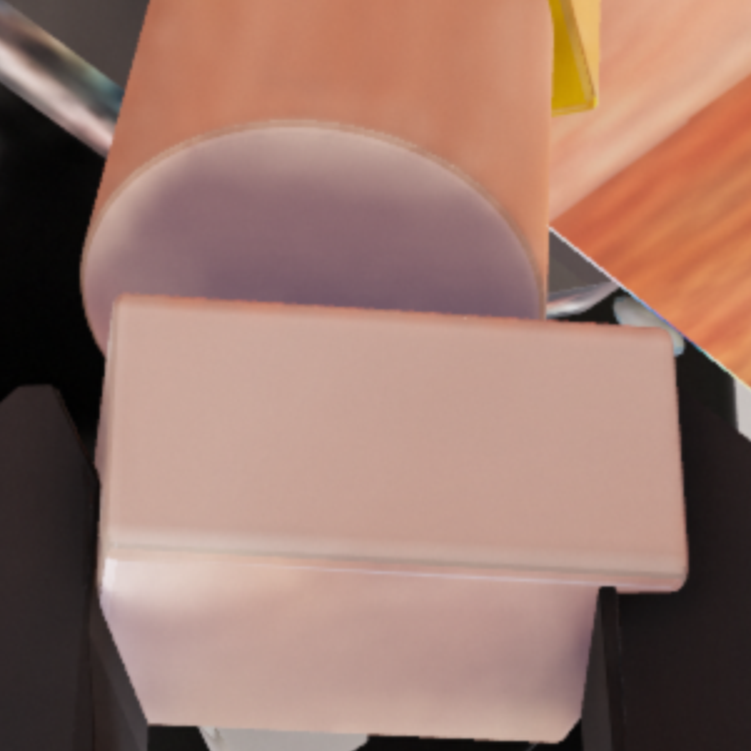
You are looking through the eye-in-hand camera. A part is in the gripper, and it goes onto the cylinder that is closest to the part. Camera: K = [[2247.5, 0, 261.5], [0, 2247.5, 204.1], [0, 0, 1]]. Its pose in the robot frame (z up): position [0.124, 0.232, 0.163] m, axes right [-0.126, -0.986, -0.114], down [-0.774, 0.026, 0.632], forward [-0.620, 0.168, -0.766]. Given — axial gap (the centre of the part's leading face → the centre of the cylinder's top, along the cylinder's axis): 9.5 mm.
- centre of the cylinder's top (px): (310, 310)
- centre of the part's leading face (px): (356, 417)
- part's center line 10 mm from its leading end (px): (357, 580)
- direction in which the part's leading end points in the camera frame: [0.02, -0.87, 0.50]
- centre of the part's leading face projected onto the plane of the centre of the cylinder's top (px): (369, 308)

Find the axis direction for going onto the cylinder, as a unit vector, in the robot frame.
[0.00, 0.00, -1.00]

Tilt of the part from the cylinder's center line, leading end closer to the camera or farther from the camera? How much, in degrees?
20 degrees closer

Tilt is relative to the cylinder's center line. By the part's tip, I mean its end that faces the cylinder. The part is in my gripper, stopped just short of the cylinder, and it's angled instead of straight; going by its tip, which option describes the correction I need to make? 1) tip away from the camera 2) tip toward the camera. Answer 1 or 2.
1

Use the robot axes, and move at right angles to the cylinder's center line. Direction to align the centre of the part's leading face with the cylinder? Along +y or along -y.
+y

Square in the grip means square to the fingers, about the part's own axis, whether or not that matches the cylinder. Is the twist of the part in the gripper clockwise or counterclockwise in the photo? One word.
clockwise

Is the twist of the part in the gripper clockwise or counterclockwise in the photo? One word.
clockwise

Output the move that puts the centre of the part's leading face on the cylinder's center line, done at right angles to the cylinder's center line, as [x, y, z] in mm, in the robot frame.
[0.0, 3.7, 0.0]

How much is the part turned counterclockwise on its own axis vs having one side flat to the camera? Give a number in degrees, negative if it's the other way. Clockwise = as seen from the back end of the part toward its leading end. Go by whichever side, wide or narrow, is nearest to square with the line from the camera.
-8

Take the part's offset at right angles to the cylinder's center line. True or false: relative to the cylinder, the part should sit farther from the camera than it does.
True

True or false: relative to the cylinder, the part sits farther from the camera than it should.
False
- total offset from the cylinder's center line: 4 mm
